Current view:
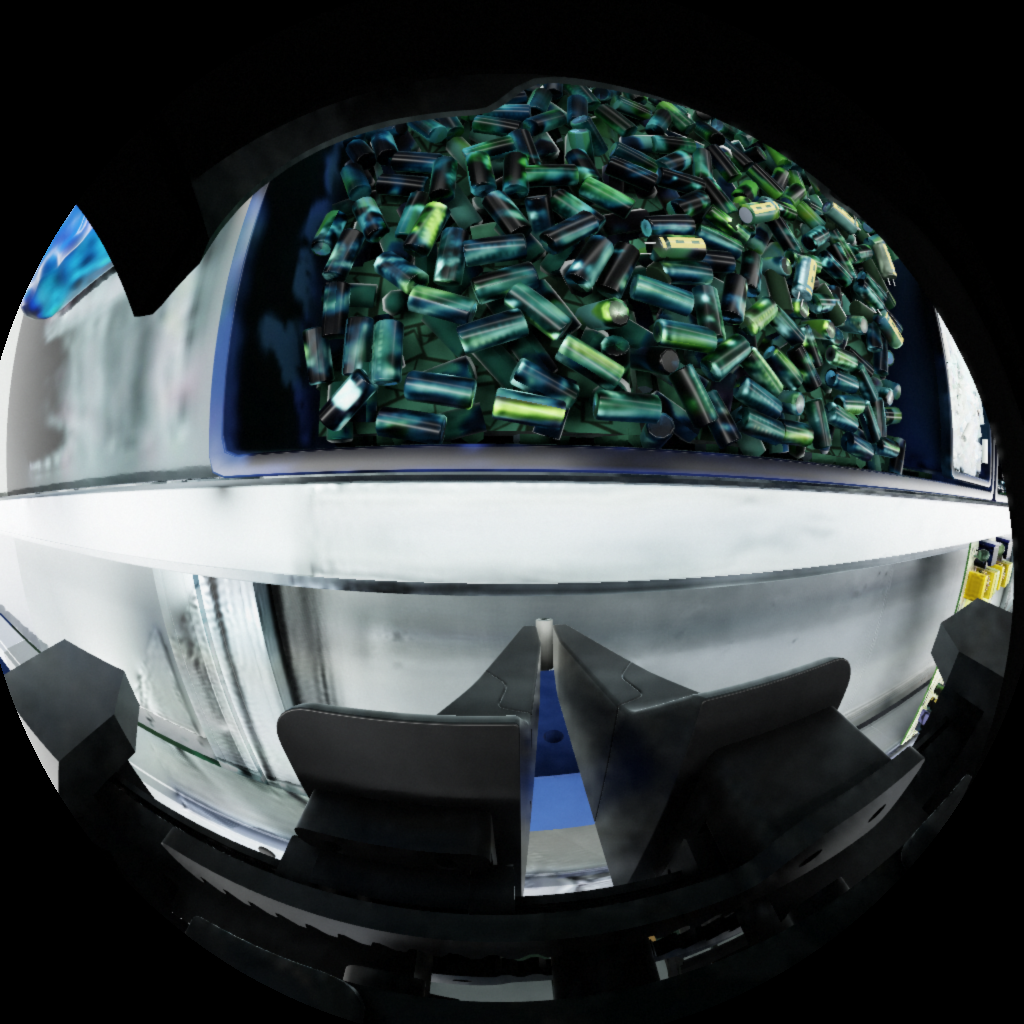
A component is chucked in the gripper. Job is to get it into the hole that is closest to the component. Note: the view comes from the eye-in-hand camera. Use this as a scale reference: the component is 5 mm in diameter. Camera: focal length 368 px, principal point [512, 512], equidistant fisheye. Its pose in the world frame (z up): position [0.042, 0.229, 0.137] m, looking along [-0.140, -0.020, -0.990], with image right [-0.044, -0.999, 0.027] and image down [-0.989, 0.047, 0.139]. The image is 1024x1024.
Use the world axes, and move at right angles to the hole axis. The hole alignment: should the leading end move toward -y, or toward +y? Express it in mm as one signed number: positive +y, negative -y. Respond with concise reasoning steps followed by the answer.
Move to the right ≈ 2.7 mm, along [0.00, -0.99, 0.12]
Move away from the viewer ≈ 0.5 mm, along [0.00, -0.12, -0.99]
y: 2.7 × -0.99 + 0.5 × -0.12 = -2.7 mm
Answer: -2.7

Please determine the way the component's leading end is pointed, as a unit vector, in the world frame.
[-0.96, 0.02, 0.26]

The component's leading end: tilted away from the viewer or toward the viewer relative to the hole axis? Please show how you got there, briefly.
Leading end at [545, 668]
10 mm back along its center line: [544, 635]
If it were straight, that would be at [544, 639]
The difference has a component of 4.2 px away from the viewer
At about 1.58 px/mm, that's 4.2 / 1.58 = 2.7 mm
Its back end leans asin(2.7 / 10) = 16° that way, so its leading end points toward the viewer
Answer: Toward

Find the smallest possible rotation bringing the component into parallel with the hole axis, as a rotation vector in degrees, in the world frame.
[0, -15, 1]

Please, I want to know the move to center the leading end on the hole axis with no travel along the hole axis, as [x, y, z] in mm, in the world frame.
[0.0, -2.8, -0.1]

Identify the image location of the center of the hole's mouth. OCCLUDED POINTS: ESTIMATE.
[553, 736]

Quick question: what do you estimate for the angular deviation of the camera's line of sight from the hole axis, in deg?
47°

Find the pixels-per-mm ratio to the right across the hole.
3.0

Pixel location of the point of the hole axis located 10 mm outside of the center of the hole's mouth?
[553, 714]

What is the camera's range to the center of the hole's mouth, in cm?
13.0 cm

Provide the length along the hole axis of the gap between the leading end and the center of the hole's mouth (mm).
28.8 mm
